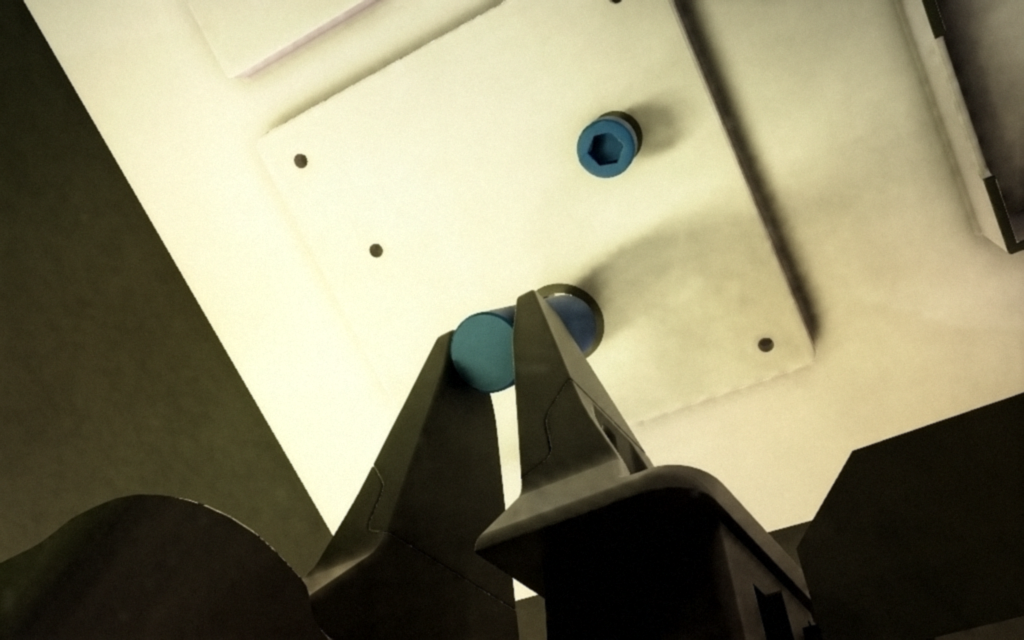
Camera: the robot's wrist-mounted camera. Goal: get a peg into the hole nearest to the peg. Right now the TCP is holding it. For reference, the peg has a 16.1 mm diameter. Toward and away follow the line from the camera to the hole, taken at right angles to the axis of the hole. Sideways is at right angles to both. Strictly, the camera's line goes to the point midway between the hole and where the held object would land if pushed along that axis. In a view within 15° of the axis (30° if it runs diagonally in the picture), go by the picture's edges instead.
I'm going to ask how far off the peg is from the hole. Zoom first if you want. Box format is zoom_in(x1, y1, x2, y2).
zoom_in(400, 250, 690, 540)
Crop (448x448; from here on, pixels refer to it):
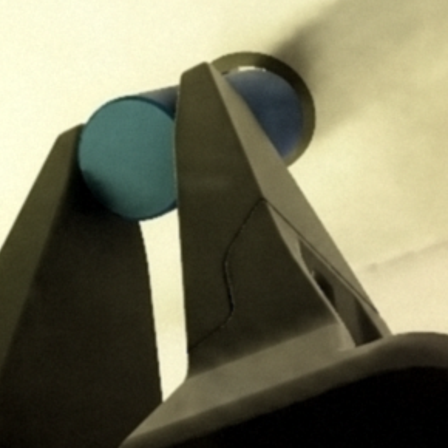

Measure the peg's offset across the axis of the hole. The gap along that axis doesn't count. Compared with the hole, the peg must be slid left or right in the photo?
Left

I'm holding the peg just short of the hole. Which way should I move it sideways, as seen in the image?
Left.

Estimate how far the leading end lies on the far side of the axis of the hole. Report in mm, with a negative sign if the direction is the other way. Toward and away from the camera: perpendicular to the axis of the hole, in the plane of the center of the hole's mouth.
-2.5

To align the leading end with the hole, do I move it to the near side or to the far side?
Far side

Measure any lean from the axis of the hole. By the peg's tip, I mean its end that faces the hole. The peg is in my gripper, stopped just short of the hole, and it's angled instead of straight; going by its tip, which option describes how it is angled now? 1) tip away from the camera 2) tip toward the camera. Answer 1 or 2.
1

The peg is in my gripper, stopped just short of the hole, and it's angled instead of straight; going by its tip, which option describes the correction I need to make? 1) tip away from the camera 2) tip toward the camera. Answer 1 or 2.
2

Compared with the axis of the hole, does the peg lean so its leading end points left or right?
Right

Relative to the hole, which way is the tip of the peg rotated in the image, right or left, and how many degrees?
Right, 14 degrees
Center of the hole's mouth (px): (249, 115)
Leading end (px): (256, 118)
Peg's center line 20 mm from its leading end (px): (213, 132)
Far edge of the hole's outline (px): (229, 157)
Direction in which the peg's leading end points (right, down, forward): [0.38, -0.10, 0.92]
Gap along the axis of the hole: 6.2 mm
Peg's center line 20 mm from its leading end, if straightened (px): (235, 162)
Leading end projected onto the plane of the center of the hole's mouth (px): (262, 106)
